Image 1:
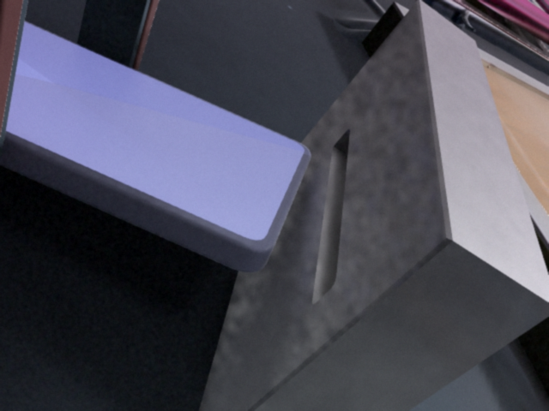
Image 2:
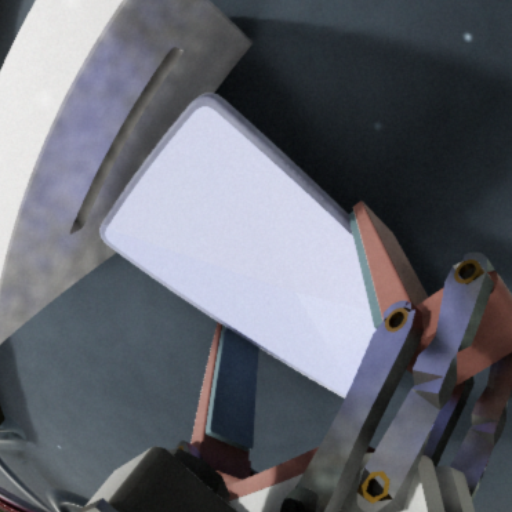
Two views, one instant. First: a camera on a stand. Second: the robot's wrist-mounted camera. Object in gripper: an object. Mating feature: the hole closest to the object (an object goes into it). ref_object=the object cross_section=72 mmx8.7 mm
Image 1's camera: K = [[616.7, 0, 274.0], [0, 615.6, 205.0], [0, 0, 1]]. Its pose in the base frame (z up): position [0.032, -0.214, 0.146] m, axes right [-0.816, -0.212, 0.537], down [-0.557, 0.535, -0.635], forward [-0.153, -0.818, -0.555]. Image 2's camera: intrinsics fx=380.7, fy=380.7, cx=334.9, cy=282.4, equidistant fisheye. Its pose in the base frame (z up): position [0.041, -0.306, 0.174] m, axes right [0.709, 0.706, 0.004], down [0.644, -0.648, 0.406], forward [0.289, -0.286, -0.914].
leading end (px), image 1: [291, 204]
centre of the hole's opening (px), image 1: [333, 202]
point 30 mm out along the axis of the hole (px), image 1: [241, 144]
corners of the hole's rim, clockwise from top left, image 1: [350, 126], [335, 284], [311, 306], [332, 146]
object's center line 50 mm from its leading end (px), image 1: [132, 133]
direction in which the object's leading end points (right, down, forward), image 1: [0.91, 0.41, -0.01]
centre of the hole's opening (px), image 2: [117, 145]
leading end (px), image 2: [142, 165]
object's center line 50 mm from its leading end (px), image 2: [246, 247]
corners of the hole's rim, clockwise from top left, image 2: [172, 46], [184, 51], [82, 228], [68, 235]
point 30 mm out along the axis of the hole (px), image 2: [185, 198]
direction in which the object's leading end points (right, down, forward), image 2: [-0.66, -0.55, -0.51]
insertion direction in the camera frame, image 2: [-0.77, -0.58, -0.26]
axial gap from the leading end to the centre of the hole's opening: 7.6 mm
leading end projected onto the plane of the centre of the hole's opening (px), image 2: [127, 153]
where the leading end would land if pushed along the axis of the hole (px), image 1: [313, 217]
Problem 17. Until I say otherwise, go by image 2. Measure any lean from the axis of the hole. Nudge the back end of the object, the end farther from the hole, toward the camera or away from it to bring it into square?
Toward the camera
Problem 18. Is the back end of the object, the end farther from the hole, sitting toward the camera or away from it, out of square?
Away from it
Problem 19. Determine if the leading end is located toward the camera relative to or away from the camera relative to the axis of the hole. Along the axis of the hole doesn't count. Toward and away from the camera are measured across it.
away
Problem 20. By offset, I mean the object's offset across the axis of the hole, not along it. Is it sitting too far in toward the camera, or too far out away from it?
Too far out away from it
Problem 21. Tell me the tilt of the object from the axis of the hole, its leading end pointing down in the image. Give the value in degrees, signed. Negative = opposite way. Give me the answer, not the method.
-1
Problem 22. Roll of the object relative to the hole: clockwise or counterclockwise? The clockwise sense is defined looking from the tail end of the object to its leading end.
counterclockwise
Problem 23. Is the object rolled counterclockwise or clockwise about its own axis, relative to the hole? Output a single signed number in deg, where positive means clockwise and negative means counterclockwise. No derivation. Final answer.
-7
